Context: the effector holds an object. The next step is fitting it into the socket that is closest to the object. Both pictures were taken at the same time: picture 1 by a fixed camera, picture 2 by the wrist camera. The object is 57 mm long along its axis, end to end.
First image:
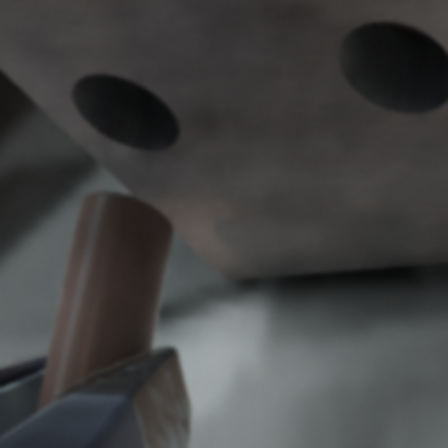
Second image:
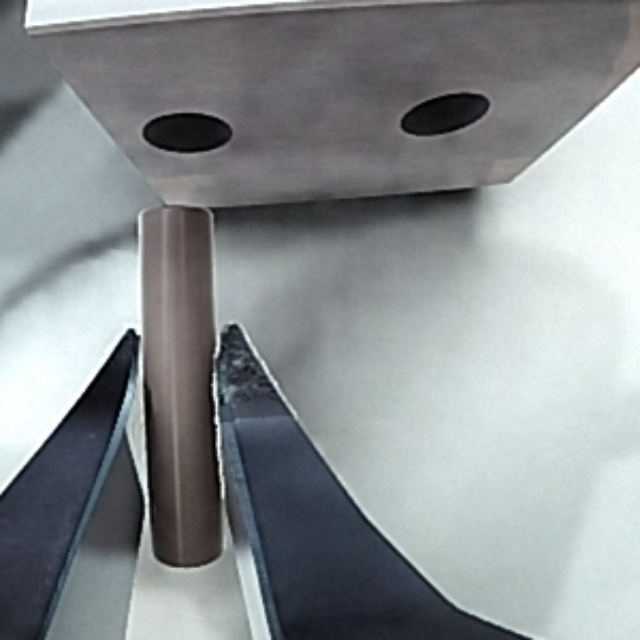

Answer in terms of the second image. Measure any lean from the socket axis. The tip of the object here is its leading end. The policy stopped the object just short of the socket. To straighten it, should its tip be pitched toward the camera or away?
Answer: Its tip should be pitched away from the camera.

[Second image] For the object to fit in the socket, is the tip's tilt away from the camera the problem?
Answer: No

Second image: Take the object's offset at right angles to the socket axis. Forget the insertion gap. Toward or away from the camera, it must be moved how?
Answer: Toward the camera

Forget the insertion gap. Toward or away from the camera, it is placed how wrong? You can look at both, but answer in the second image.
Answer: Too far away from the camera

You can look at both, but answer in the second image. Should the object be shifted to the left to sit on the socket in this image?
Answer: No

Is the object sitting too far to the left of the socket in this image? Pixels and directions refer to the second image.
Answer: Yes

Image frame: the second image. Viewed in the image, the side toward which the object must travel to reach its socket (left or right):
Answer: Right
